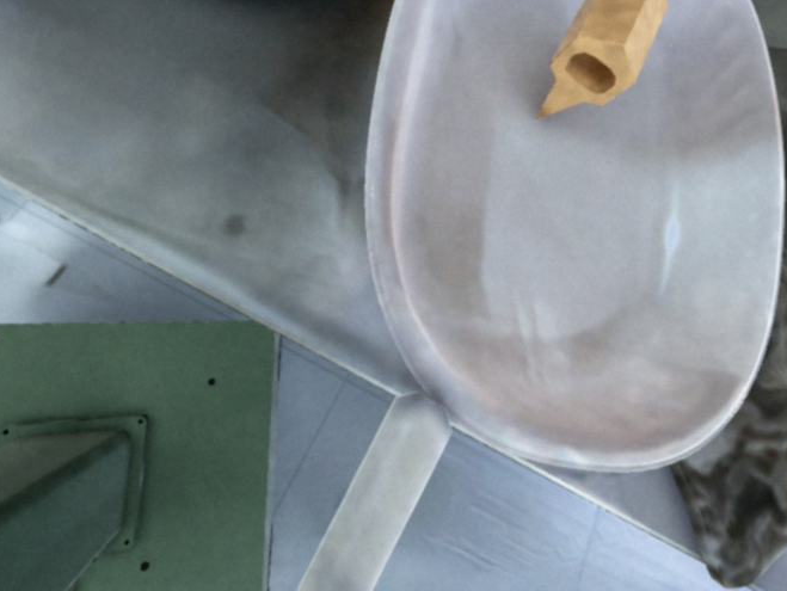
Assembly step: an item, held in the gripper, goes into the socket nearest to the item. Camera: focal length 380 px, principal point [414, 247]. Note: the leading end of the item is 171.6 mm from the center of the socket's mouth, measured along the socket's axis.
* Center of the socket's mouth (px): [590, 73]
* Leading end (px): [431, 399]
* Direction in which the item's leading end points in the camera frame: [0.49, -0.82, 0.28]
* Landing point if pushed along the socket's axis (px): [596, 60]
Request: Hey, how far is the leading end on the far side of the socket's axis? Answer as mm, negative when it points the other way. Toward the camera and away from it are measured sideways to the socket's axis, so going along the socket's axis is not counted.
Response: -7.8
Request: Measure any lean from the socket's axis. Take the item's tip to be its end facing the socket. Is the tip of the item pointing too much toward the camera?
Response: Yes
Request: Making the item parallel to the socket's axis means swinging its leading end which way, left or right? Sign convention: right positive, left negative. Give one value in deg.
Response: -1.3
